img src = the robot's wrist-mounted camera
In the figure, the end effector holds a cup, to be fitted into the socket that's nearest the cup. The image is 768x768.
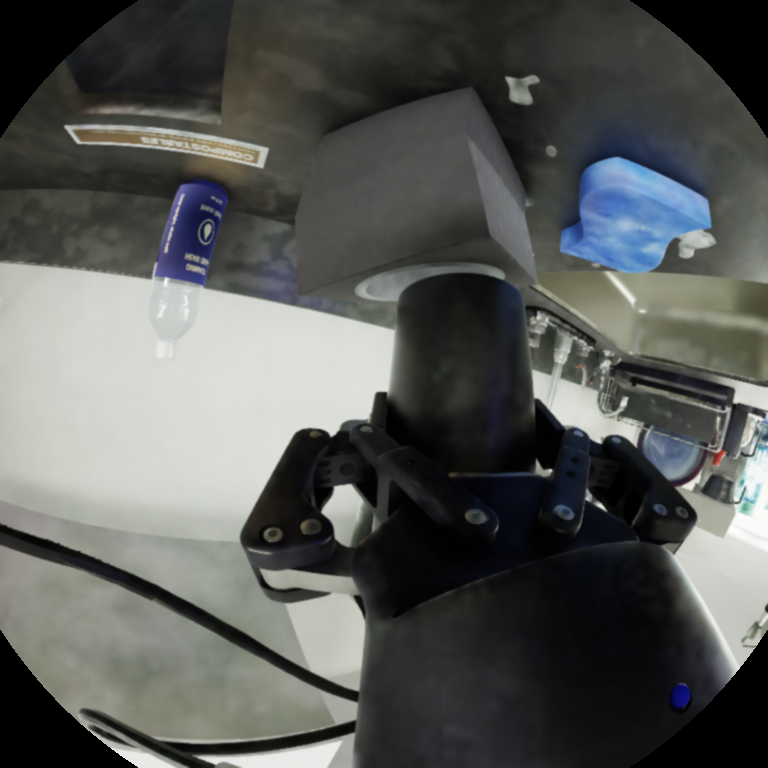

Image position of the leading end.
(460, 300)
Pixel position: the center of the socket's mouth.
(430, 285)
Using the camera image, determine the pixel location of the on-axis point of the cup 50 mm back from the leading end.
(461, 390)
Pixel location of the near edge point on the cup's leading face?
(462, 270)
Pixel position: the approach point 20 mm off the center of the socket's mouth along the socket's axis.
(434, 319)
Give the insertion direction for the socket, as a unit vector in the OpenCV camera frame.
[-0.10, -0.99, -0.07]
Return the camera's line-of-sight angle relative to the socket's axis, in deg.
77 degrees
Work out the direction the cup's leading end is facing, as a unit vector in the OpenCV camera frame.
[0.05, -0.99, 0.14]
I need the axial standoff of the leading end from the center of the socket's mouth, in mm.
11.8 mm
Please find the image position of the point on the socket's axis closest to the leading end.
(432, 305)
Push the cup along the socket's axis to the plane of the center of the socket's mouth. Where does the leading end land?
(458, 279)
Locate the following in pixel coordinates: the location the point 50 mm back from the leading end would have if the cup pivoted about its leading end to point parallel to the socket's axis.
(469, 390)
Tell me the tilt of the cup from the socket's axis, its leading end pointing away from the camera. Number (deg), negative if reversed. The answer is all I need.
14
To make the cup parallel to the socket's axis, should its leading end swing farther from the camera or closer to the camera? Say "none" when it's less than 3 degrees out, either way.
closer
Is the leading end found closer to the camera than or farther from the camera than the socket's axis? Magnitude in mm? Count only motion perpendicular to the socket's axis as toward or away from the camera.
Hard to tell from this view: somewhere between 14.0 mm closer and 3.0 mm closer. I'd look again from closer, or from another side.
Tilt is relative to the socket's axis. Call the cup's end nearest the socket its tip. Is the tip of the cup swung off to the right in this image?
Yes.
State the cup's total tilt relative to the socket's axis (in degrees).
15 degrees
